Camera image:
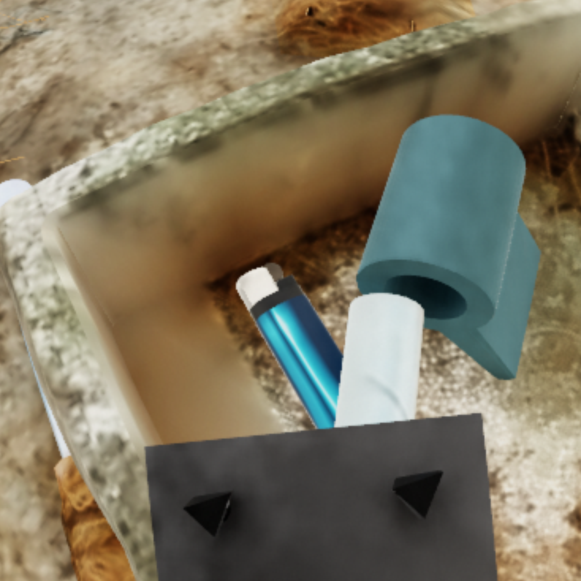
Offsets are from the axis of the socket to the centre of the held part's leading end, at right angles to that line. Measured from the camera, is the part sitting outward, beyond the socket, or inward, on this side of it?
Outward
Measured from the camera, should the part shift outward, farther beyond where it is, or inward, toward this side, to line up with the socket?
Inward
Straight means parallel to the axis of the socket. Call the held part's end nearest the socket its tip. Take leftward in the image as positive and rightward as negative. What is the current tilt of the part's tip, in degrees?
10°
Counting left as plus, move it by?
-8.4 mm
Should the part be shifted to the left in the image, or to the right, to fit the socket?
It should be shifted to the right.
